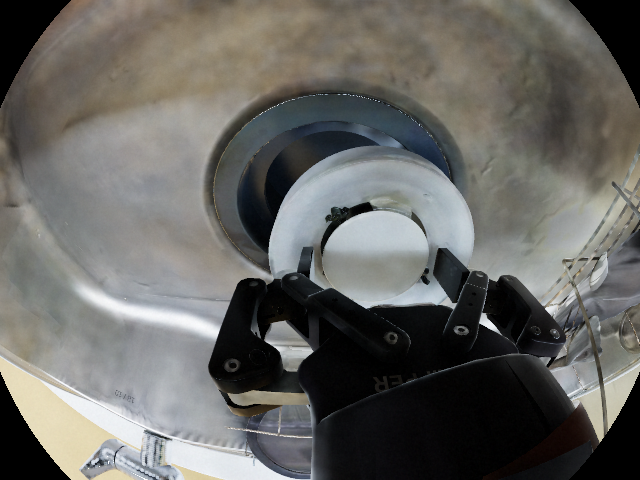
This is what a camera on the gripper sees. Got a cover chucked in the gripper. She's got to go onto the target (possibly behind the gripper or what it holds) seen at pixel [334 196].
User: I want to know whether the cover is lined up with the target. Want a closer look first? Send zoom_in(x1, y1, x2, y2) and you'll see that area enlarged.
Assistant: zoom_in(160, 0, 550, 390)
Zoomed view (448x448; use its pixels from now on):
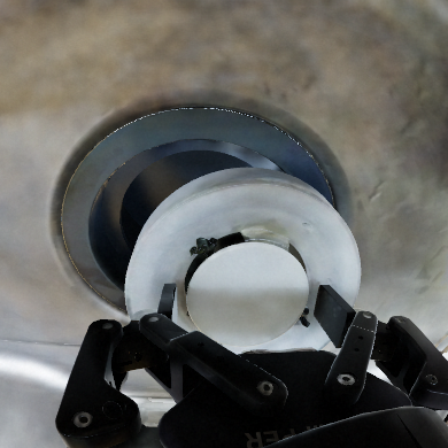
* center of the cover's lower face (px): [246, 283]
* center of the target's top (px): [199, 226]
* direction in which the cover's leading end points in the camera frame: [0.03, -0.50, 0.86]
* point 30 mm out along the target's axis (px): [201, 252]
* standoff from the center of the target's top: 51.6 mm
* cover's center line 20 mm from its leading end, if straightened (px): [251, 309]
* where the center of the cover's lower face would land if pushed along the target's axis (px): [236, 233]
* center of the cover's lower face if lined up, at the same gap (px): [202, 276]
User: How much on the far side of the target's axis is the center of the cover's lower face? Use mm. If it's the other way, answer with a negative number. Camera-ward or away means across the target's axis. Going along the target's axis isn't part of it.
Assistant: 11.4
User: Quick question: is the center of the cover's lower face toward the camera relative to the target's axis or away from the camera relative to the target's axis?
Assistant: away
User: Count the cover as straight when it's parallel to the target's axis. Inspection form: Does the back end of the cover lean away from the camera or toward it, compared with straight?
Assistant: The back end leans 15.4° toward the camera.
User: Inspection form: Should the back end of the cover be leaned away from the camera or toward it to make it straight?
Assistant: The back end should be leaned 15.4° away from the camera.
